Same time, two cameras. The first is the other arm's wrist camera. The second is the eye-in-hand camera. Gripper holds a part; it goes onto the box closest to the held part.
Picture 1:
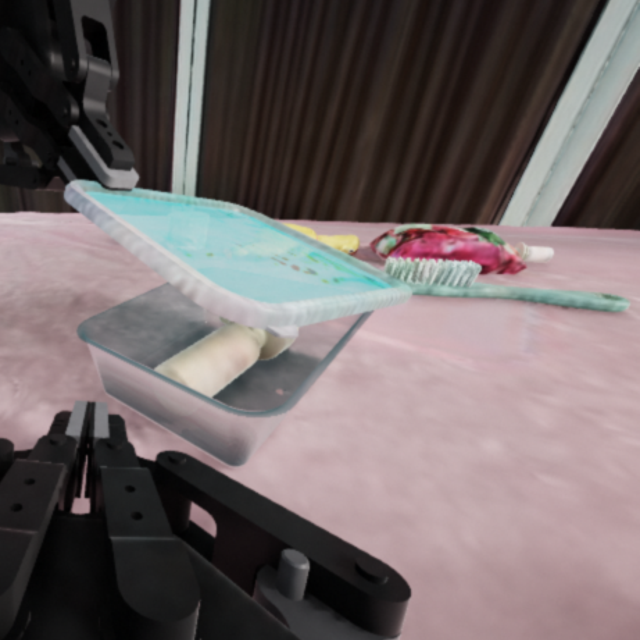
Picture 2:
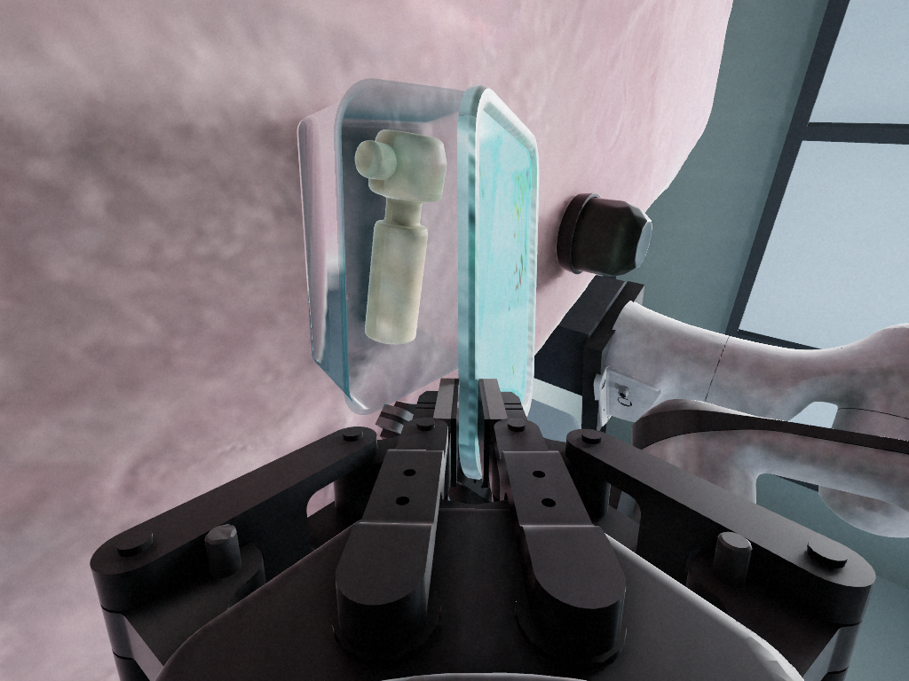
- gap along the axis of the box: 39.5 mm

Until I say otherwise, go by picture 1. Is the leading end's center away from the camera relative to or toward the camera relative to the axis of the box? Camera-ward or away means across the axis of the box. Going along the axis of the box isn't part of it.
toward
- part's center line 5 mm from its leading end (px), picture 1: [246, 237]
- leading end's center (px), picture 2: [501, 288]
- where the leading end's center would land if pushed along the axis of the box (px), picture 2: [436, 270]
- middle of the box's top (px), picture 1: [229, 313]
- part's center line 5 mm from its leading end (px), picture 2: [511, 288]
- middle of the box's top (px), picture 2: [429, 254]
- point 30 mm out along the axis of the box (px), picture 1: [236, 260]
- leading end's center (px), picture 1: [241, 247]
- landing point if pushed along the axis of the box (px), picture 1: [231, 322]

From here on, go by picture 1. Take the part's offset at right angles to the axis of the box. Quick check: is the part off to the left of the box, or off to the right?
It's off to the right.

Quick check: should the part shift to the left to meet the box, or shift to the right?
It should shift to the left.

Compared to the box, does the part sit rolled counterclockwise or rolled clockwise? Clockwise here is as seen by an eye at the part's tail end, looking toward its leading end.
clockwise

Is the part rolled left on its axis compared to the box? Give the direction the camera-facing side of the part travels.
yes

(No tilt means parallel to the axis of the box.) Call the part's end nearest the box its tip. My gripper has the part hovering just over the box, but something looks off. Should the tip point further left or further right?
Further right.

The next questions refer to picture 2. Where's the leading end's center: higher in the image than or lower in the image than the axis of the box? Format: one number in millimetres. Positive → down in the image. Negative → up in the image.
7.1

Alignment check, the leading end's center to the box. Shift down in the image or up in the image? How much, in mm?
up, 7.1 mm

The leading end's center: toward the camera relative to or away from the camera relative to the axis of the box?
away

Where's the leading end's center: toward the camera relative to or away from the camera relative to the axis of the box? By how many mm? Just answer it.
away, 8.3 mm
